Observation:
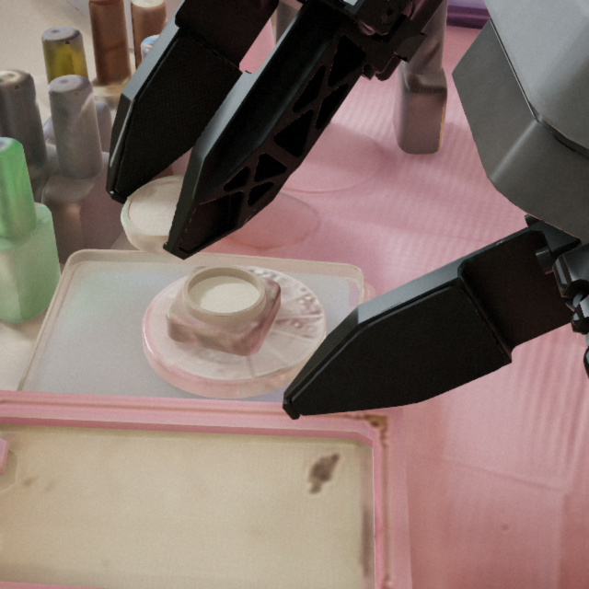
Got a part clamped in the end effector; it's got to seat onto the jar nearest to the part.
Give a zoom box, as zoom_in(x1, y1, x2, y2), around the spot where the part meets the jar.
zoom_in(10, 80, 320, 390)
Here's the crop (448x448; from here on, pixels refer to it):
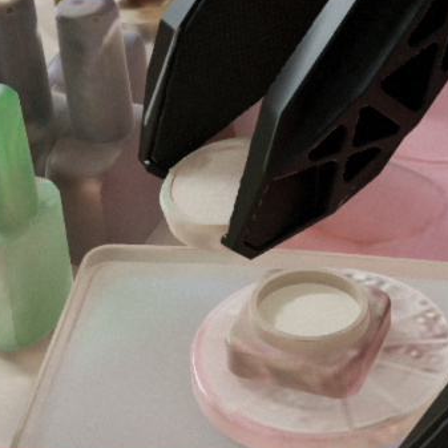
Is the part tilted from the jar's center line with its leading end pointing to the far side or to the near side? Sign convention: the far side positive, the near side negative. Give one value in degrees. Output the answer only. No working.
2
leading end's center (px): (240, 204)
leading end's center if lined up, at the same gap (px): (304, 212)
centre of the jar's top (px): (308, 302)
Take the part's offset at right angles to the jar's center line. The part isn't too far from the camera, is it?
Yes, it is.
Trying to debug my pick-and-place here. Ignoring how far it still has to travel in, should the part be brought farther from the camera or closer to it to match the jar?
Closer
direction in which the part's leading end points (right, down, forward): [0.17, 0.73, 0.66]
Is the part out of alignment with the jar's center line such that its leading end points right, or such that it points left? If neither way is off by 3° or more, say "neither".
right
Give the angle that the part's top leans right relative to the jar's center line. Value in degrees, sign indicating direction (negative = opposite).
-11
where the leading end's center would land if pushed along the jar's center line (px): (246, 294)
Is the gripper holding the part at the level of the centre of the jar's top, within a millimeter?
no
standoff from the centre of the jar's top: 23.4 mm
